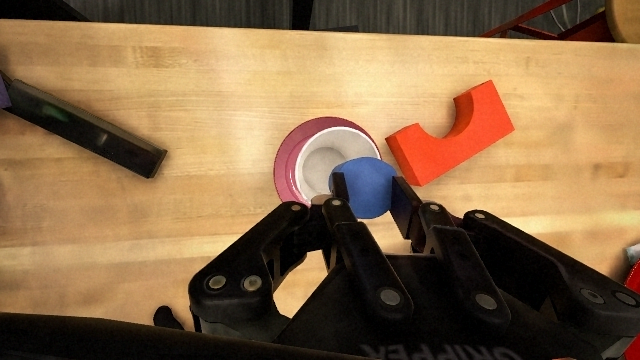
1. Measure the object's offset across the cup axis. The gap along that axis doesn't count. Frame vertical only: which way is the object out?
Toward the bottom

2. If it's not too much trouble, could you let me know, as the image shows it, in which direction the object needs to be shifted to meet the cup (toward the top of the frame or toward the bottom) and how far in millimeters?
Toward the top of the frame, 11 mm

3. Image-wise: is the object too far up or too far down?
Too far down

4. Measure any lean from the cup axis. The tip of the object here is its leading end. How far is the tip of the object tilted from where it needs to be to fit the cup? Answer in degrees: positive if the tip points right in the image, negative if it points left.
+5°

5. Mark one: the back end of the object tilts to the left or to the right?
left

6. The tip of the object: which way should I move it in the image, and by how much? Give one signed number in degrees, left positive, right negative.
5°

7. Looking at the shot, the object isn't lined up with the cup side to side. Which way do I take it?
Left

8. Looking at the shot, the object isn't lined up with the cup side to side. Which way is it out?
Right
